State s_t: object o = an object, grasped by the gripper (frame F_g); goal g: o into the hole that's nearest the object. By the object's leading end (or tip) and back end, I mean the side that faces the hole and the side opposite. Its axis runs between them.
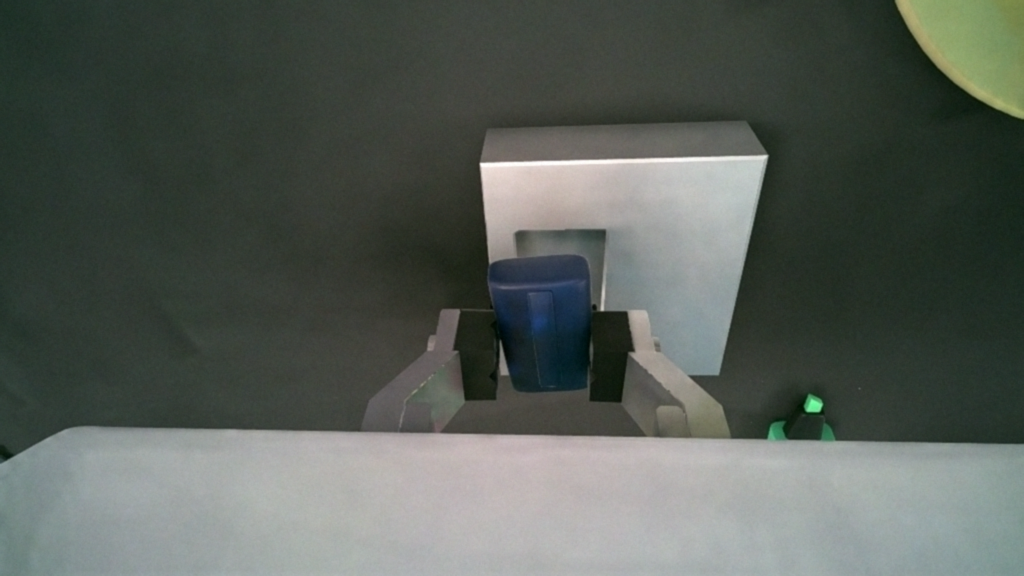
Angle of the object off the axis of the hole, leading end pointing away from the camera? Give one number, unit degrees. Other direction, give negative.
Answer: 0
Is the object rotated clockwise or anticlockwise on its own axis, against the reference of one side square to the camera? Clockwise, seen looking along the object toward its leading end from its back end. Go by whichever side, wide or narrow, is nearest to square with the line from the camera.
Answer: Anticlockwise
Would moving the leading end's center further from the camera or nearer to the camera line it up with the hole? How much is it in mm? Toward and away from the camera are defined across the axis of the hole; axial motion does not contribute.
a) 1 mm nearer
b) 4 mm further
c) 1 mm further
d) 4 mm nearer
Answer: b
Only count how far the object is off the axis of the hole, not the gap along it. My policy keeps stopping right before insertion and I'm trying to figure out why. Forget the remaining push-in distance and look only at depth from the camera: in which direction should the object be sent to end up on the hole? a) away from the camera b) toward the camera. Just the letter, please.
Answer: a
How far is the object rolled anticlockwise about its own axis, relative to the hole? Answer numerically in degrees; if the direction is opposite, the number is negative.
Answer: +4
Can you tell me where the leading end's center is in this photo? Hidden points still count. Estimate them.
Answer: (544, 311)
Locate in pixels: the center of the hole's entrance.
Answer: (560, 286)
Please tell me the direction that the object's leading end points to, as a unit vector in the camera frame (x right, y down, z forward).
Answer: [0.05, -0.61, 0.79]
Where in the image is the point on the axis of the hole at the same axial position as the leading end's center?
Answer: (561, 323)
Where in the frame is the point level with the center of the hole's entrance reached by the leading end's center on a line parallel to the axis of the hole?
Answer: (545, 275)
